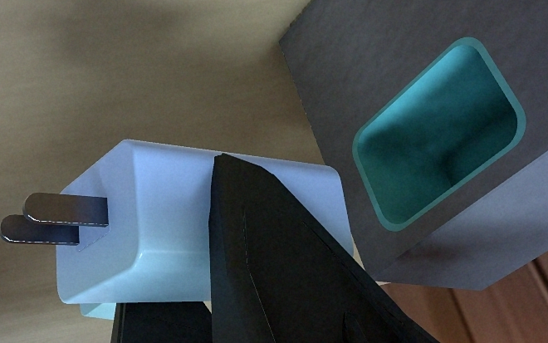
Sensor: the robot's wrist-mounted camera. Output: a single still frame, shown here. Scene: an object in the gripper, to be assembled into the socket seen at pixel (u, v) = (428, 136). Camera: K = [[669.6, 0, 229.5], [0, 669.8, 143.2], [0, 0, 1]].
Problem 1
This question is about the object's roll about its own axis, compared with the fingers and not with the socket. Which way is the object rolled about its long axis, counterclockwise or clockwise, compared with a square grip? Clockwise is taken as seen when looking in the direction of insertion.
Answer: Clockwise

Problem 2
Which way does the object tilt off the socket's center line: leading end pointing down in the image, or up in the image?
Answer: Up

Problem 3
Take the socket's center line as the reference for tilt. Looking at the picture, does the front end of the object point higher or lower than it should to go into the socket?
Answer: higher

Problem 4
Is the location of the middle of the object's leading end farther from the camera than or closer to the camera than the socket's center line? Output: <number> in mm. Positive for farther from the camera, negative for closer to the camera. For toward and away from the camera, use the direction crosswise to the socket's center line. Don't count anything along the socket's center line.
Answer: 6.7

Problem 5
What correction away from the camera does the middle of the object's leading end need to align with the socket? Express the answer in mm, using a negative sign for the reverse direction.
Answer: -6.7

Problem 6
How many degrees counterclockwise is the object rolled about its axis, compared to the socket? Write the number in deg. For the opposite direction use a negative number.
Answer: -15

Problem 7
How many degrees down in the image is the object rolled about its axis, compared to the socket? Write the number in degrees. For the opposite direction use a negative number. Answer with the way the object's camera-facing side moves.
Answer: 15

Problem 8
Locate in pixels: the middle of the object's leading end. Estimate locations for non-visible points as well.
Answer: (292, 235)

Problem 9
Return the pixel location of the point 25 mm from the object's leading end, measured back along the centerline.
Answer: (196, 231)

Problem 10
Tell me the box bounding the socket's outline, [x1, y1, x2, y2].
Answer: [351, 34, 527, 233]

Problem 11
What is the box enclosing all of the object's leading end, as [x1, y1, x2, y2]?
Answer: [239, 159, 359, 303]

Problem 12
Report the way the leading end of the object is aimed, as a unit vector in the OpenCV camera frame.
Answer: [0.82, 0.12, 0.56]

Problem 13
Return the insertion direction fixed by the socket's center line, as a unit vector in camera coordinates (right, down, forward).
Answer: [0.81, 0.18, 0.56]

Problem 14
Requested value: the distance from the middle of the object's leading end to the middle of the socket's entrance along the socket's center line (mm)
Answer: 29.8

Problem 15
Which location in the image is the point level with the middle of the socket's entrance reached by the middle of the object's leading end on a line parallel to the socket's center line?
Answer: (384, 248)
